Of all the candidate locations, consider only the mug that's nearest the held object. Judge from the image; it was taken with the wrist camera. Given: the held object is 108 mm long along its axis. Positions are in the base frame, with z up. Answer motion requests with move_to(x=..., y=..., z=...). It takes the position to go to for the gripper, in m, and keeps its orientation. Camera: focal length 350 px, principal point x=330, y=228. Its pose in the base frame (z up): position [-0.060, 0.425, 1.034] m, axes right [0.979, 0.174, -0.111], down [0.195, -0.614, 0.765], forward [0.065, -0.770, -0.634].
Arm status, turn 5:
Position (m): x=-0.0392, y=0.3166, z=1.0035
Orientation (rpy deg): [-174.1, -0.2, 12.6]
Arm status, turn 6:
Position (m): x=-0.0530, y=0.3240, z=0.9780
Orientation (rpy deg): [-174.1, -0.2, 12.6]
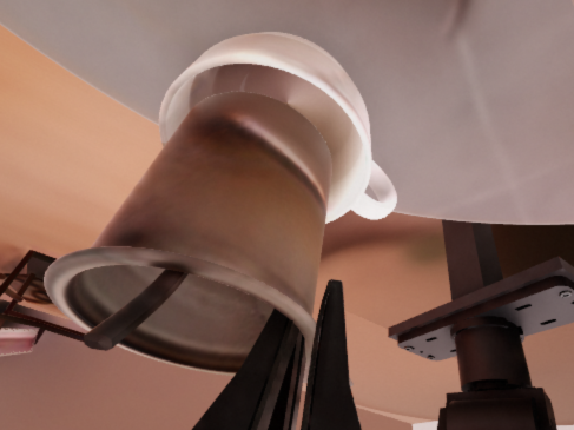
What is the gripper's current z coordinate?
0.9780
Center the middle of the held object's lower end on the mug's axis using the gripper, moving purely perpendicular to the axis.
move_to(x=-0.0497, y=0.3210, z=0.9780)
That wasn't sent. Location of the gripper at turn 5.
x=-0.0392, y=0.3166, z=1.0035
